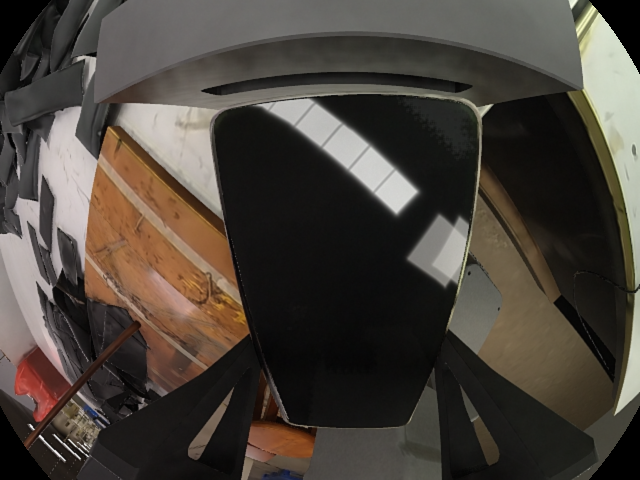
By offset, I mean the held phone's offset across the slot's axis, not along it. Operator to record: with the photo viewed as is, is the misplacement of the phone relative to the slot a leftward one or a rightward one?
Rightward
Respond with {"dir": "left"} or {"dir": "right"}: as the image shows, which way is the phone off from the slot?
{"dir": "right"}
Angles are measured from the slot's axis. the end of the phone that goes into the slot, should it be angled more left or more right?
right
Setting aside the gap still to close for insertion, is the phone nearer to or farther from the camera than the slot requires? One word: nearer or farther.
nearer
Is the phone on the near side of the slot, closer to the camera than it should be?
Yes
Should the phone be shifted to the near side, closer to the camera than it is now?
No
